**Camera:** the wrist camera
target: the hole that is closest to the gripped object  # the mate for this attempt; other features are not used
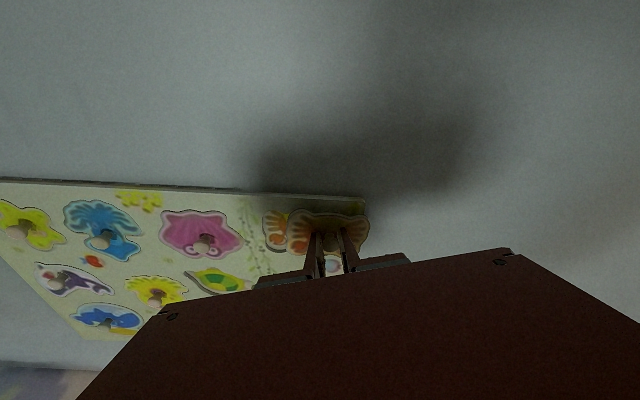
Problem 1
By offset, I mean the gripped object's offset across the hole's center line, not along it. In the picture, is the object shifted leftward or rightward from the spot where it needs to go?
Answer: It's shifted rightward.

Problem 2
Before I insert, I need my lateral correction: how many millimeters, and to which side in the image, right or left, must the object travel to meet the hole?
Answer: 18.6 mm, left

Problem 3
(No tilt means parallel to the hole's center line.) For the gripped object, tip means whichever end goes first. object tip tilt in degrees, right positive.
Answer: -5

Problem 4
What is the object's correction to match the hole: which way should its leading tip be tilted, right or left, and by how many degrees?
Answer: Right, 5 degrees

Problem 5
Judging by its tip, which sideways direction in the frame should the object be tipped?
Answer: Right

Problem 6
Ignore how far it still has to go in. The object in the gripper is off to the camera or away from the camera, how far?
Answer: To the camera, 7.9 mm.

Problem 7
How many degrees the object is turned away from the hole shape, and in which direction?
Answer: 6° clockwise

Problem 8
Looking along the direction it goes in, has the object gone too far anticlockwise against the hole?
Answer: No
